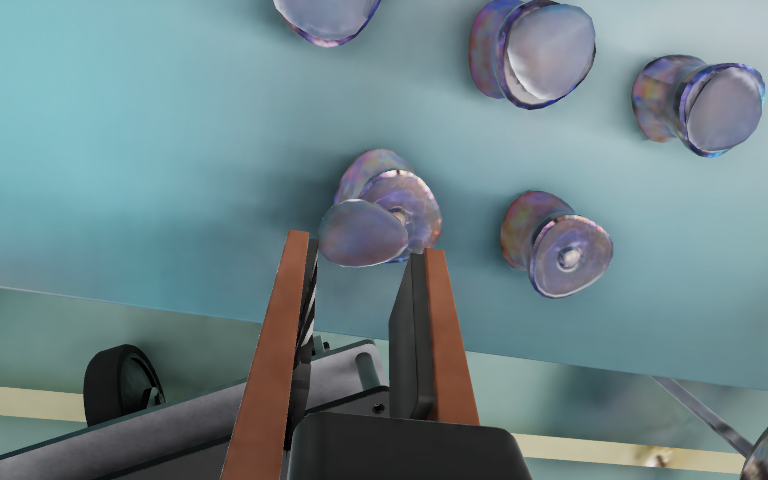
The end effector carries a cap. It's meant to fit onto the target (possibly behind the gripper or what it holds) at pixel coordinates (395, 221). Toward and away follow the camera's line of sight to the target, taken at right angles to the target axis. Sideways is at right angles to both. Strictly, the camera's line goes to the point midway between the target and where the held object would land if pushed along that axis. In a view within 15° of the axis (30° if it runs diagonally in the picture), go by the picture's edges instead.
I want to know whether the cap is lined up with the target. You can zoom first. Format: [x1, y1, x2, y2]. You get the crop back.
[180, 60, 500, 380]
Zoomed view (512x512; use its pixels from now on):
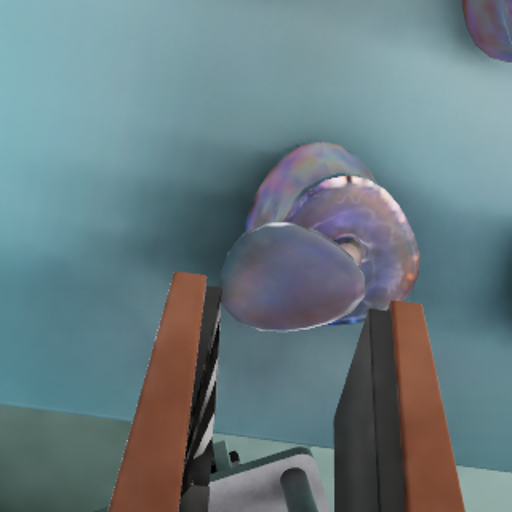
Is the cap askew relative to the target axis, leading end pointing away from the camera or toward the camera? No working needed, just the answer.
Toward
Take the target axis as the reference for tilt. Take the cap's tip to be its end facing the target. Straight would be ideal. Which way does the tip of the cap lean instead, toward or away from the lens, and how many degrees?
Toward the lens, 16°
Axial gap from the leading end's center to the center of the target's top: 6 mm
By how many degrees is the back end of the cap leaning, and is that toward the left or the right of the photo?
19°, toward the left.
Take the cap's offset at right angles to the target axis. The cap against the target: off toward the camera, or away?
toward the camera
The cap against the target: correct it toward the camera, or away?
away
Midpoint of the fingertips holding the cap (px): (284, 356)
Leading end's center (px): (289, 278)
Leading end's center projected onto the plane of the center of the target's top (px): (282, 262)
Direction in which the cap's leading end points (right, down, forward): [-0.01, -0.70, 0.71]
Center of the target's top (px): (344, 258)
